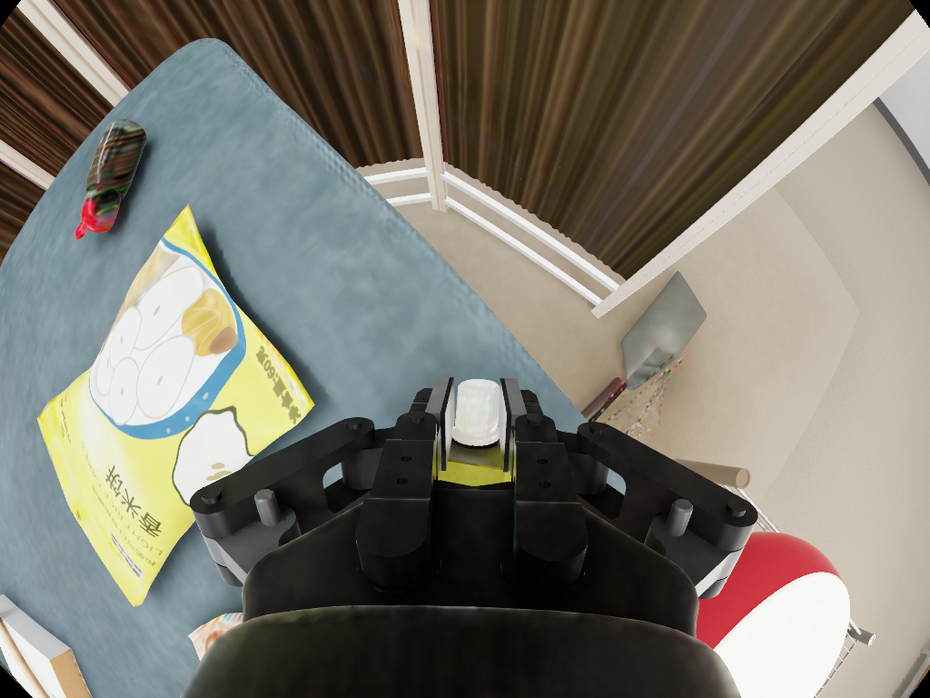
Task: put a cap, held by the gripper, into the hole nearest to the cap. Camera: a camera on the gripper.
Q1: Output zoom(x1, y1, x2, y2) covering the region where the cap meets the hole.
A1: zoom(410, 360, 550, 500)
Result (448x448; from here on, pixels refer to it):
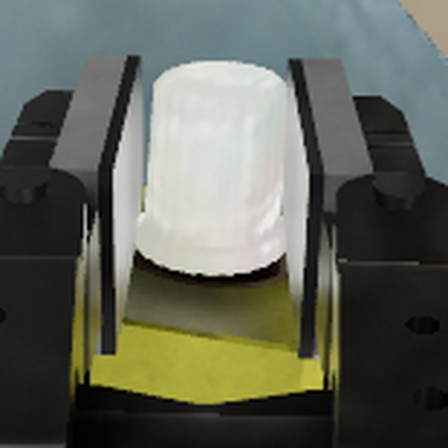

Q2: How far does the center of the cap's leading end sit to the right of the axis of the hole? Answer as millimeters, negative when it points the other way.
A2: 0.5

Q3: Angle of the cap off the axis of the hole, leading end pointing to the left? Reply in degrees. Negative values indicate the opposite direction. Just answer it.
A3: -5

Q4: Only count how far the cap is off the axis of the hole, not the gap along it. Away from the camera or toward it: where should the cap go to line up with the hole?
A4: Away from it

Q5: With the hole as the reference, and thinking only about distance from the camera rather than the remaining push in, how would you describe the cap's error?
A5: Closer to the camera than the target

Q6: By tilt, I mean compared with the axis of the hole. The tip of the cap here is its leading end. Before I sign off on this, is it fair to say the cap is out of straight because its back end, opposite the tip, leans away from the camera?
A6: No

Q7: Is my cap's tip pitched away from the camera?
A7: Yes.

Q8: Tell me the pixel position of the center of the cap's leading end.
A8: (211, 246)

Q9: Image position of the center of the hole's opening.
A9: (206, 254)

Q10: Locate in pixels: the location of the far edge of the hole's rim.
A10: (209, 229)

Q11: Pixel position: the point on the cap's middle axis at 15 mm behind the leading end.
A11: (214, 135)

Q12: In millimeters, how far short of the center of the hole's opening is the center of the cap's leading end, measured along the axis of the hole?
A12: 3.9 mm

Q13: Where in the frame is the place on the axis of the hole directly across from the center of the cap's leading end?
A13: (210, 227)

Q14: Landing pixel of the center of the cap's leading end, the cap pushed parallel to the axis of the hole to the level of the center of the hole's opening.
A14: (207, 274)

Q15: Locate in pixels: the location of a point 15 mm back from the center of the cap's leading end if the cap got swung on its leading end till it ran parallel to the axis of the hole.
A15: (225, 133)
